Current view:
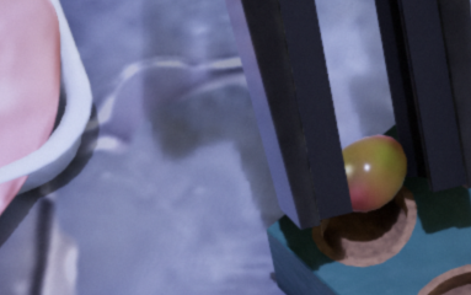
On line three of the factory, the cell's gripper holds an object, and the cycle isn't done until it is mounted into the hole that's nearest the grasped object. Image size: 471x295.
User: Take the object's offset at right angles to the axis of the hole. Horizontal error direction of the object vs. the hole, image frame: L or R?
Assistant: R
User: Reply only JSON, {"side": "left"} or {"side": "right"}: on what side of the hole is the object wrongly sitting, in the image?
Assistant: {"side": "right"}
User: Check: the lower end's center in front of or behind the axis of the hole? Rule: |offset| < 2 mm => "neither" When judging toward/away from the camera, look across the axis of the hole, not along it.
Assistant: behind
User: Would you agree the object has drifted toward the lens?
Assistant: No
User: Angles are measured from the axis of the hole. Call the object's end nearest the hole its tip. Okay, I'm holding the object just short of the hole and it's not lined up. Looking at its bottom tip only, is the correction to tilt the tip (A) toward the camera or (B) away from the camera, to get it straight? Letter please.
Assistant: A
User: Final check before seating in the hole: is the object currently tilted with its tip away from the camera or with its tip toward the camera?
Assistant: It is tilted with its tip 6° away from the camera.
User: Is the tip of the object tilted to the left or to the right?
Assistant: The tip is tilted to the right.
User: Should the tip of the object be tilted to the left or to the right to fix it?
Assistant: The tip should be tilted to the left.
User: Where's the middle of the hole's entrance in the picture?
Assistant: (365, 220)
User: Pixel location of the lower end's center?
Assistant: (368, 176)
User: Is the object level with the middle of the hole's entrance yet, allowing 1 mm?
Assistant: no
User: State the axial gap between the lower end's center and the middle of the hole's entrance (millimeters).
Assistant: 11.0
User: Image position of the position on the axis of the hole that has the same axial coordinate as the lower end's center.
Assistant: (363, 195)
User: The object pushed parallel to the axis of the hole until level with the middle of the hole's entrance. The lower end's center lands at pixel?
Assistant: (369, 201)
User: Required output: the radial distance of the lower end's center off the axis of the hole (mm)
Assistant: 5.3
